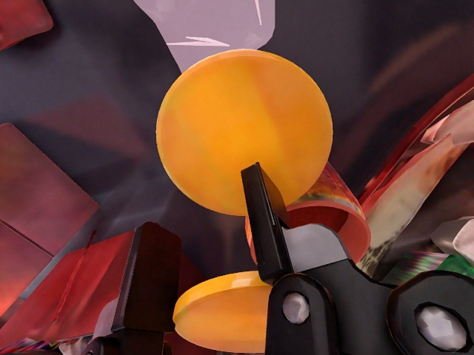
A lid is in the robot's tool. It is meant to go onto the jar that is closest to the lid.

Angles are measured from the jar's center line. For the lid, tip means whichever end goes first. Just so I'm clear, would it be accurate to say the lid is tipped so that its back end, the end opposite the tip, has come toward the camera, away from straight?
No
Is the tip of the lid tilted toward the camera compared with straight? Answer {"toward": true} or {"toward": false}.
{"toward": true}
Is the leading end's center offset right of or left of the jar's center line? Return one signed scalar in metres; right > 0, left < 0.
-0.028
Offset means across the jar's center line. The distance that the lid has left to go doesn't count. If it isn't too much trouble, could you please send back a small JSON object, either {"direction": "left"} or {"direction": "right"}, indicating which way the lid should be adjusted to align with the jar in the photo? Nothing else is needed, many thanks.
{"direction": "right"}
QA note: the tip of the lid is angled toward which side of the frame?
Left
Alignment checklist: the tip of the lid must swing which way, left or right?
right
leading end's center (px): [258, 314]
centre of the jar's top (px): [308, 248]
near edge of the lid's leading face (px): [239, 272]
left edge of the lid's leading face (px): [181, 323]
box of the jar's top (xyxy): [250, 203, 371, 282]
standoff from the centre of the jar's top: 0.032 m
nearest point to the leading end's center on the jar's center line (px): [329, 314]
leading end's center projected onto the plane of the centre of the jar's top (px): [254, 249]
